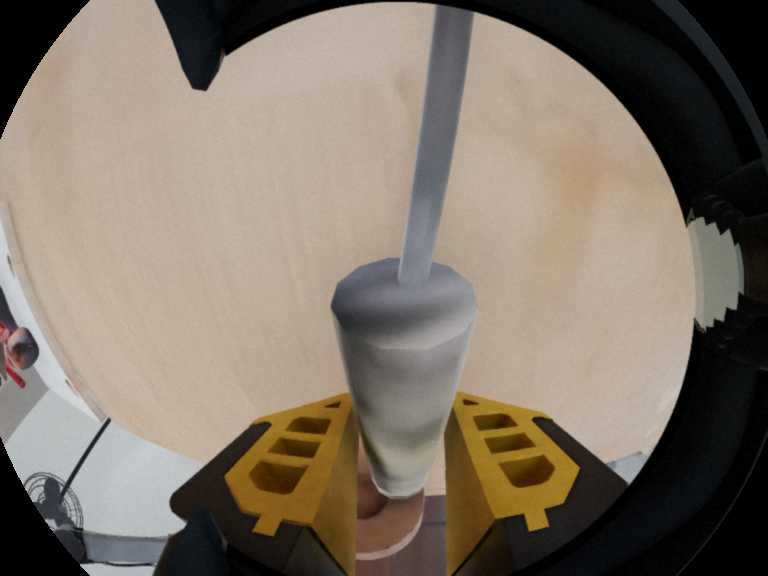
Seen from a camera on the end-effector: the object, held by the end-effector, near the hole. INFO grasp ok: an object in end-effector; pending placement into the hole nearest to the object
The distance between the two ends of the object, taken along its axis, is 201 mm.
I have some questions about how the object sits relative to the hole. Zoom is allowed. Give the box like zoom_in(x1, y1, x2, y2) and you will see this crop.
zoom_in(330, 290, 580, 540)
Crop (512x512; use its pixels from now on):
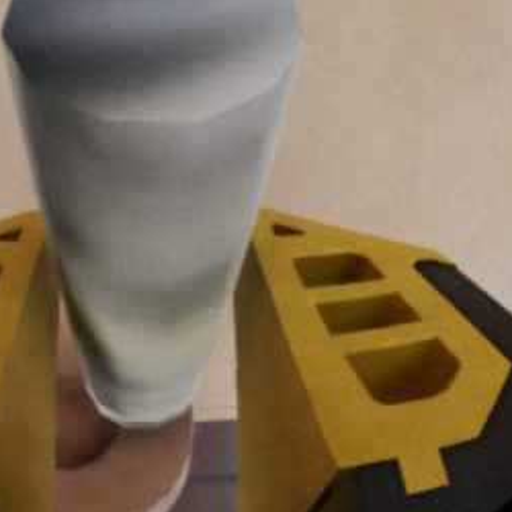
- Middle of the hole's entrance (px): [62, 421]
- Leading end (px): [143, 378]
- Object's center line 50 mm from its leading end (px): [150, 303]
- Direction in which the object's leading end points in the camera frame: [0.02, 0.80, 0.60]
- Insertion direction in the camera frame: [0.07, 0.89, 0.45]
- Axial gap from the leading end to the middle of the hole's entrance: 8 mm
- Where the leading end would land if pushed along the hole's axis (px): [143, 390]
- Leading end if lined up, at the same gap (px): [58, 410]
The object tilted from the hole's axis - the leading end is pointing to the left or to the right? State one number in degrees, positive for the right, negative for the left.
-1
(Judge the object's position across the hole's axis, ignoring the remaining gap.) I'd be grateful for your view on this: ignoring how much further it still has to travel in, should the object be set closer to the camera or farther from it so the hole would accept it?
closer
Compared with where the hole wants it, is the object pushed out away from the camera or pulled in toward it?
Pushed out
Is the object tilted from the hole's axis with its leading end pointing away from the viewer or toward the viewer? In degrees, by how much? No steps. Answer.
Away, 10 degrees
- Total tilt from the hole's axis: 10 degrees
